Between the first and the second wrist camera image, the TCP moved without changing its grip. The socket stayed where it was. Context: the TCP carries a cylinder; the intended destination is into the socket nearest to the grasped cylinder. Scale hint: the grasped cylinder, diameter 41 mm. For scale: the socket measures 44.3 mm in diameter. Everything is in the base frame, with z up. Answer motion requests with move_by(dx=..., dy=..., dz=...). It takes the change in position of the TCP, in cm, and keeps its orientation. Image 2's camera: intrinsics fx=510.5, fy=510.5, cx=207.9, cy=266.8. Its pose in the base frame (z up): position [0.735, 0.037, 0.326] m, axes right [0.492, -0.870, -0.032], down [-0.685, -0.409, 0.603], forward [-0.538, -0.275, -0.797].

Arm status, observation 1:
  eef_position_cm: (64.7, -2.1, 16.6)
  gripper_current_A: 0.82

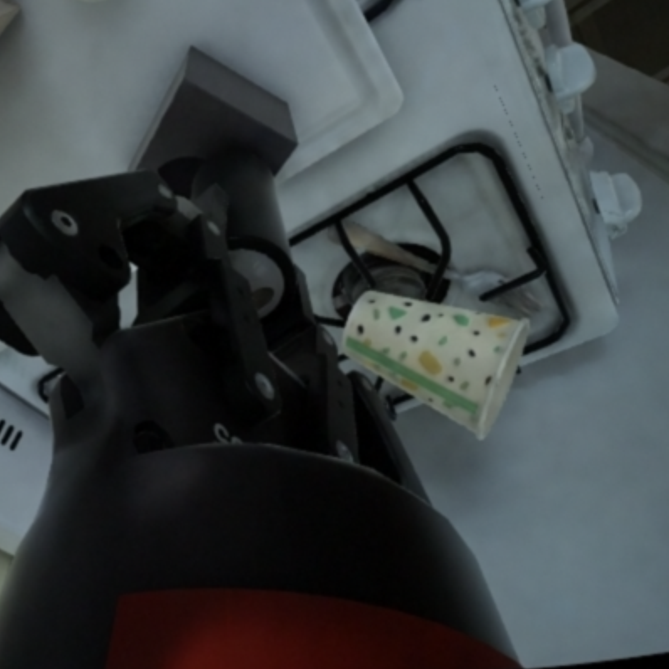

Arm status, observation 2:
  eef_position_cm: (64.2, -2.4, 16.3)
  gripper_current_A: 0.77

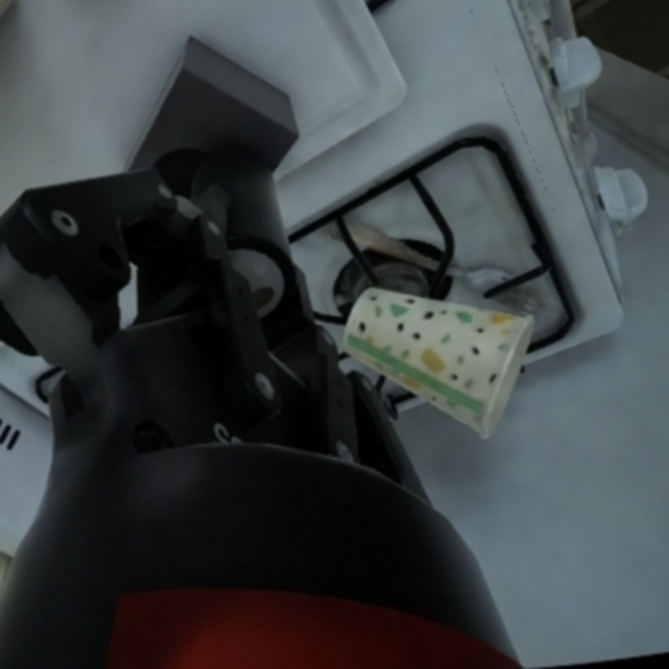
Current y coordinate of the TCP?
-2.4 cm

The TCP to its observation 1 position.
move_by(dx=0.5, dy=0.3, dz=0.3)

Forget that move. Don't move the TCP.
move_by(dx=0.0, dy=0.0, dz=0.0)

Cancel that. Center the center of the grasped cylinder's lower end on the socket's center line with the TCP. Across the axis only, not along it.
move_by(dx=-1.3, dy=1.8, dz=0.0)

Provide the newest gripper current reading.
0.77 A
